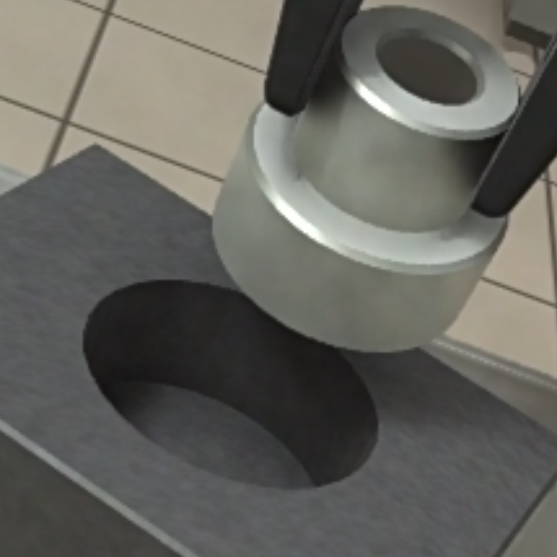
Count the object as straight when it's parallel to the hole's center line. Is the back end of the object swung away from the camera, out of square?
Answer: No
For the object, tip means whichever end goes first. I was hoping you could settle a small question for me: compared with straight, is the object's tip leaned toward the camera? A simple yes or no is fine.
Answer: No
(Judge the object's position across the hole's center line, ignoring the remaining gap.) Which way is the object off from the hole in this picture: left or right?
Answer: right
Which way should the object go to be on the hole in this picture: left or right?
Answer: left
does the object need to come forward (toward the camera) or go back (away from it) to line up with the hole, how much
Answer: forward, 12.7 mm
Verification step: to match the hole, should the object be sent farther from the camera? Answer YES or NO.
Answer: NO
